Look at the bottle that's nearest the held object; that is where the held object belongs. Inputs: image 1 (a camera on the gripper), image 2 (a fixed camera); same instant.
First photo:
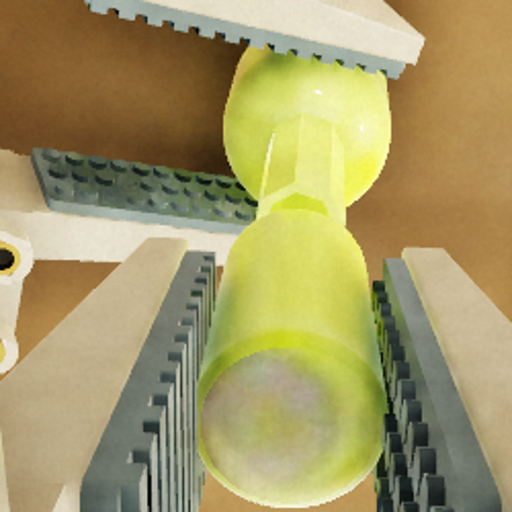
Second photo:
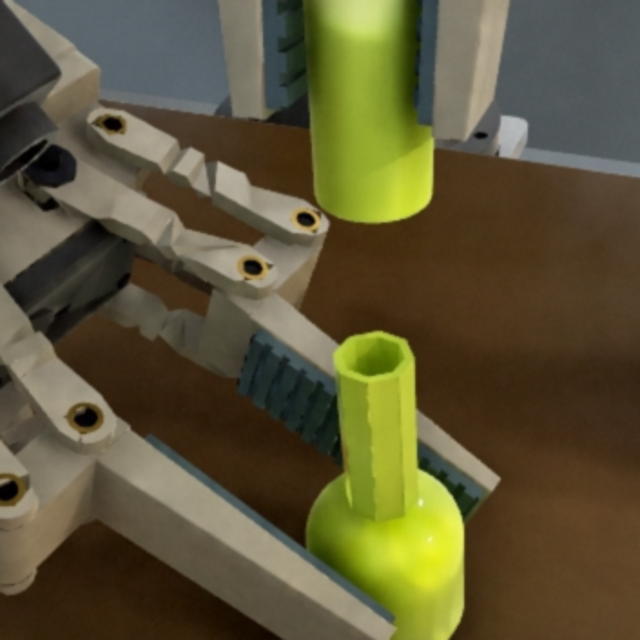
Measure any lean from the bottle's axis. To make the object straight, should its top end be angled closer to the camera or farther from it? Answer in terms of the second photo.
It should be angled closer to the camera.

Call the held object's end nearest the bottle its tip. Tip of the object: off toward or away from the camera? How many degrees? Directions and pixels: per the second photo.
Toward, 4°

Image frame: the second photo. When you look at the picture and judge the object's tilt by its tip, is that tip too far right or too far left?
The tip is too far left.

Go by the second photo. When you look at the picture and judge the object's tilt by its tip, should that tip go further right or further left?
The tip should go further right.

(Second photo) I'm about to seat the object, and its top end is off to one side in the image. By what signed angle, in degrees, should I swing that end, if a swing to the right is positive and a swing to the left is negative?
-2°

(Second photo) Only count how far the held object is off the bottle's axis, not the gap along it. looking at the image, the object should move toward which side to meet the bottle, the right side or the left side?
the left side

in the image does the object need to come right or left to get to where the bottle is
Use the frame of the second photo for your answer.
left

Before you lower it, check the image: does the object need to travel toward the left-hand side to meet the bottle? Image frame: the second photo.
Yes

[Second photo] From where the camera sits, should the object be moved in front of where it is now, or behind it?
in front

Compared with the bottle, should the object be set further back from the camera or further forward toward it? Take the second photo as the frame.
Further forward

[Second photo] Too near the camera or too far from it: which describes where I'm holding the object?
Too far from it.
